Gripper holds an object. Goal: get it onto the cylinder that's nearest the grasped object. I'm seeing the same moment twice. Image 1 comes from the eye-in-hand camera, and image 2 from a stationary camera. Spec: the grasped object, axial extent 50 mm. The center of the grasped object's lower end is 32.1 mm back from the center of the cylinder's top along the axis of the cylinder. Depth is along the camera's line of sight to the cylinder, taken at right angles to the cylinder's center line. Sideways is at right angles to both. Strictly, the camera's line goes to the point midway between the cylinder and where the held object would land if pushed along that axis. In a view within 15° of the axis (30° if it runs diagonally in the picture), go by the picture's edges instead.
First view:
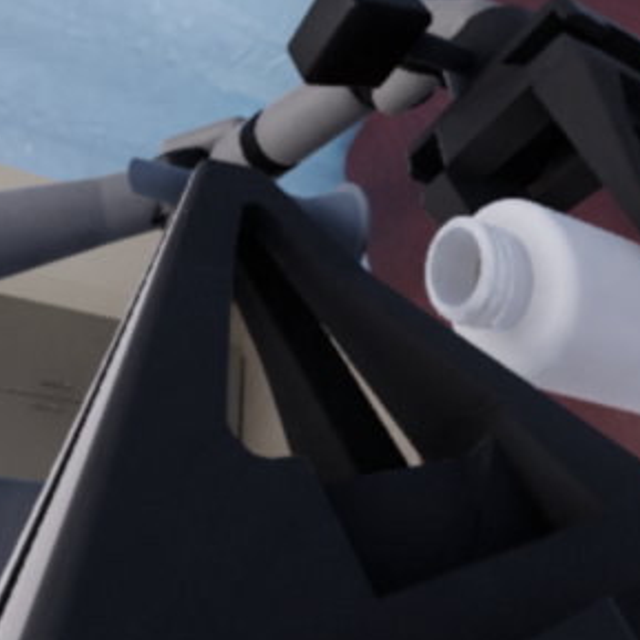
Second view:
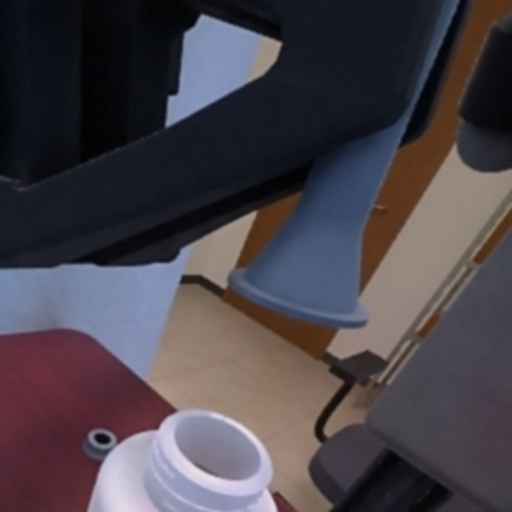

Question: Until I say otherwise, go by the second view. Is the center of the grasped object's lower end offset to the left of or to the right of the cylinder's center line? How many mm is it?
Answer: 0.1 mm right
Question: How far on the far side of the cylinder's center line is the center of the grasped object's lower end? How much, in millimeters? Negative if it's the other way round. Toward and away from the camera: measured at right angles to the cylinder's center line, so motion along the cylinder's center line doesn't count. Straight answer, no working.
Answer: 0.6
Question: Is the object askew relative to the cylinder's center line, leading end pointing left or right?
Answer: right
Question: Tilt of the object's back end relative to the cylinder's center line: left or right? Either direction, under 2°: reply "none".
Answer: left
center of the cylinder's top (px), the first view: (454, 265)
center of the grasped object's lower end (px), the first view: (341, 232)
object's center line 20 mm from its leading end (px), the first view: (263, 210)
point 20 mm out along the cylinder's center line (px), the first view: (387, 244)
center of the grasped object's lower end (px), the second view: (295, 298)
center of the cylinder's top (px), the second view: (218, 445)
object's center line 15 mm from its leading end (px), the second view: (339, 192)
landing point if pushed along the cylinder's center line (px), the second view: (219, 443)
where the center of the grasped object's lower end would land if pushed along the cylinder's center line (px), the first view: (453, 267)
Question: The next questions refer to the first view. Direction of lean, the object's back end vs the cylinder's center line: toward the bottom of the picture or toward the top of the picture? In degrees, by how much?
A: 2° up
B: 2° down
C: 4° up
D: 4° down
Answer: B
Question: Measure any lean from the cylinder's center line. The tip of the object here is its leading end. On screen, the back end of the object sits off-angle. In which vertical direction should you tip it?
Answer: Up
